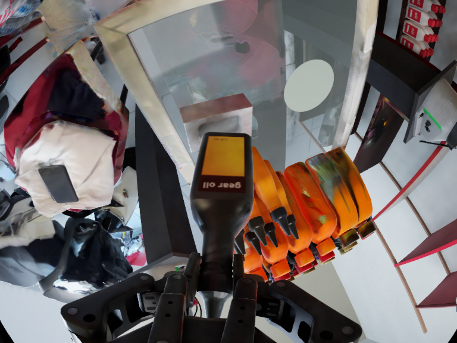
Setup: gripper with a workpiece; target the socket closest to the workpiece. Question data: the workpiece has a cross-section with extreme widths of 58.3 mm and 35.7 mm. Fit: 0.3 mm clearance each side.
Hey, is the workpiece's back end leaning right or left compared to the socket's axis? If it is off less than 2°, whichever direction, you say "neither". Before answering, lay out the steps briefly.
Leading end at (226, 142)
50 mm back along its center line: (224, 173)
If it were straight, that would be at (241, 174)
The difference has a component of 15.0 px left
At about 0.96 px/mm, that's 15.0 / 0.96 = 15.6 mm
Its back end leans asin(15.6 / 50) = 18° that way, so its leading end points right
Final answer: left
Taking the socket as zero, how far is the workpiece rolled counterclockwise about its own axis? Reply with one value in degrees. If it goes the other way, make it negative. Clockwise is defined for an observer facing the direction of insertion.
-4
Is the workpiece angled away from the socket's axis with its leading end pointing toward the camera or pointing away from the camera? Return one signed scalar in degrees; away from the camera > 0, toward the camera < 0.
13
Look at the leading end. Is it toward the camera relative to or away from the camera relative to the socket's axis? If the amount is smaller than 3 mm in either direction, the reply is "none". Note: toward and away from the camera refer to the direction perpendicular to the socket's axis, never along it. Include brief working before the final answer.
Leading end at (226, 142), socket at (220, 129)
Gap along the axis ≈ 24.6 mm
Pushed straight in, it lands at (220, 130)
Its miss has a component of 0.2 px away from the camera
Scale that way ≈ 0.57 px/mm
Offset = 0.2 / 0.57 = 0.4 mm
Final answer: none
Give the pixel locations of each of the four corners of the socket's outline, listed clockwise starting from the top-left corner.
(196, 124), (242, 113), (242, 134), (200, 145)
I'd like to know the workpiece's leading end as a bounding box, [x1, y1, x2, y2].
[203, 131, 250, 154]
